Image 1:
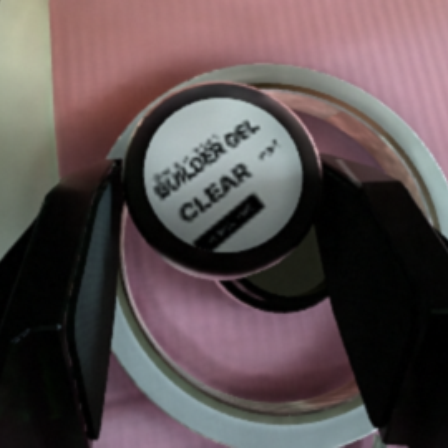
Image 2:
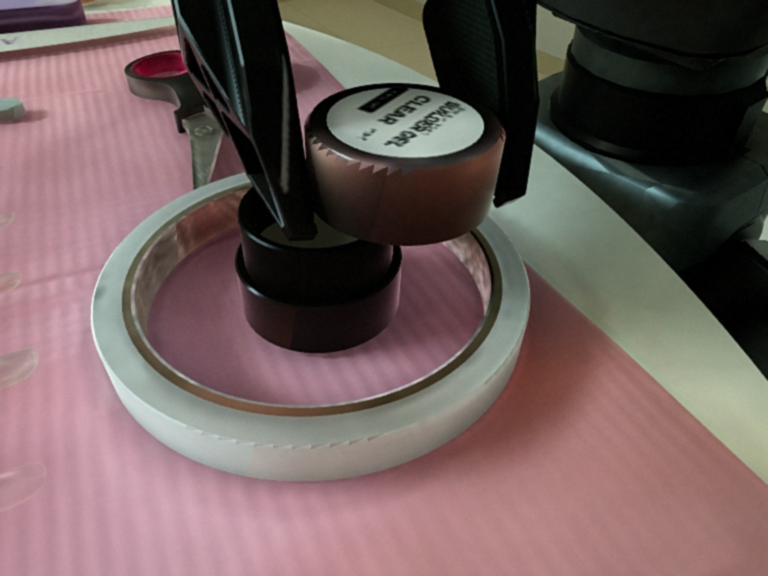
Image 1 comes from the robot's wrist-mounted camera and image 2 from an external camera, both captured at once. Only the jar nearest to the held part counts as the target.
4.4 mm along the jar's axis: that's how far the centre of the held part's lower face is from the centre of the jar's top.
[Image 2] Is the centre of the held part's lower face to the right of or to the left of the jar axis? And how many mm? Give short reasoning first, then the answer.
Leading end at [399, 192], jar at [316, 204]
Gap along the axis ≈ 4.4 mm
Pushed straight on, it lands at [398, 210]
Its miss has a component of 82.0 px right
Scale that way ≈ 4.82 px/mm
Offset = 82.0 / 4.82 = 17.0 mm
=> 17.0 mm right
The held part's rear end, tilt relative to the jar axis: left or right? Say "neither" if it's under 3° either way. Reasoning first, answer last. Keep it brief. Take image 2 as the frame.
Leading end at [399, 192]
10 mm back along its center line: [402, 147]
If it were straight, that would be at [402, 146]
The difference has a component of 0.5 px right
At about 5.25 px/mm, that's 0.5 / 5.25 = 0.1 mm
Its rear end leans asin(0.1 / 10) = 1° that way, so its leading end points left
=> neither
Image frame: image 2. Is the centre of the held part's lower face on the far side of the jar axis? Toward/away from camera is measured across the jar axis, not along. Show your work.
Image 2: leading end at [399, 192], jar at [316, 204]
Image 1: leading end at [218, 190], jar at [289, 226]
Let g be the gap along the axis, d the offset away from image 2's camera, and s the offset to the right in image 2
s ≈ 17.0 mm
In image 2 it looks 1.7 mm out along the axis: 0.84 g + 0.54 d - 0.05 s = 1.7
In image 1 it looks -8.7 mm out along the axis: 0.26 g - 0.7 d - 0.67 s = -8.7
Solving: g = 4.4 mm, d = -2.2 mm
=> No
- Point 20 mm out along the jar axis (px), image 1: [313, 211]
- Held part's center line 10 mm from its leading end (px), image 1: [222, 179]
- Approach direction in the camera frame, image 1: [-0.04, 0.28, 0.96]
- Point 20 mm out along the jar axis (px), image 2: [310, 113]
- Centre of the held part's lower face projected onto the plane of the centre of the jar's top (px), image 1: [216, 194]
